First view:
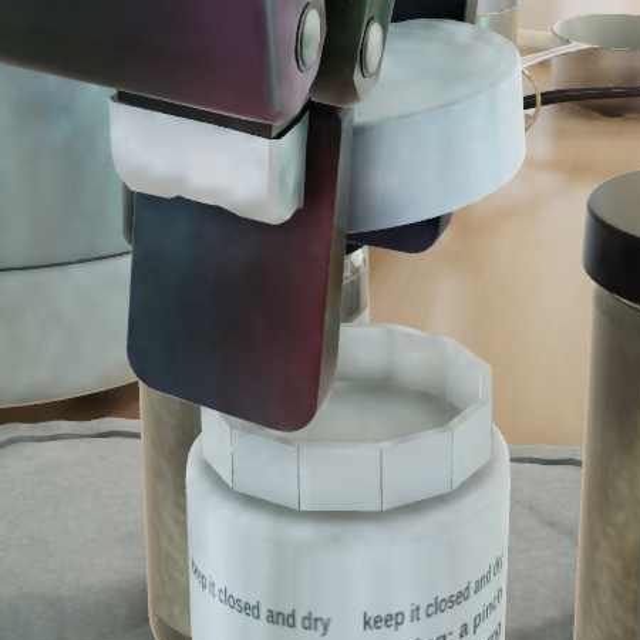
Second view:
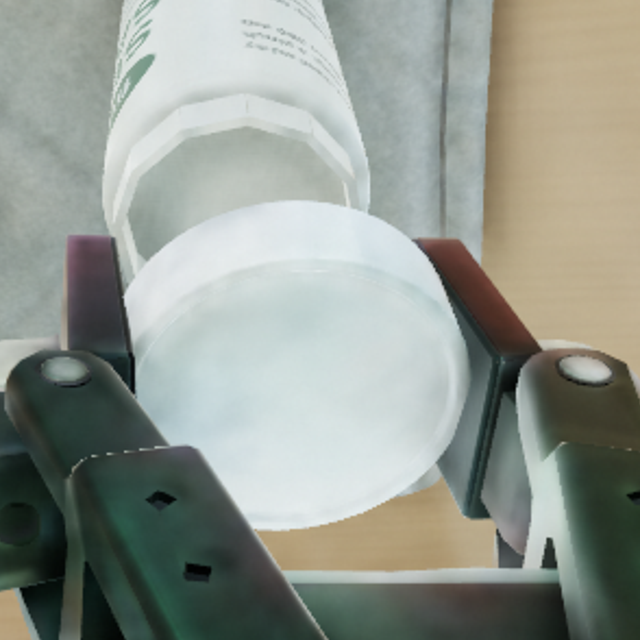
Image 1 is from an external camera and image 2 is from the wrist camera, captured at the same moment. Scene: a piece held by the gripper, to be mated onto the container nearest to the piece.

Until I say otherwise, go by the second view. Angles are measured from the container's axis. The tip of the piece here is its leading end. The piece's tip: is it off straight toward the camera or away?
Toward, by 5°.
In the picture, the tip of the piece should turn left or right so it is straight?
right
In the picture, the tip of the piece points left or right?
left
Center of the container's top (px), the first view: (350, 380)
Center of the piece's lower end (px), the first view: (345, 163)
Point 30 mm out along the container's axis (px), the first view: (349, 148)
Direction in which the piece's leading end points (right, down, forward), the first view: [0.04, 0.92, 0.39]
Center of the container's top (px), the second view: (238, 232)
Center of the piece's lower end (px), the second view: (279, 343)
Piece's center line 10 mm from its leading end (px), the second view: (291, 395)
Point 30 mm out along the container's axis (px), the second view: (250, 349)
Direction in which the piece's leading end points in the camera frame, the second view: [-0.05, -0.58, 0.81]
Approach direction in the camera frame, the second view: [0.02, -0.52, 0.85]
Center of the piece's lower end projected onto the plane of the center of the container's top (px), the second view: (263, 229)
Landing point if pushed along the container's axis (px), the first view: (346, 393)
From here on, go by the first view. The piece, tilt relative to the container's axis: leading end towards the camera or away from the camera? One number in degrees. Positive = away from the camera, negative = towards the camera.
2
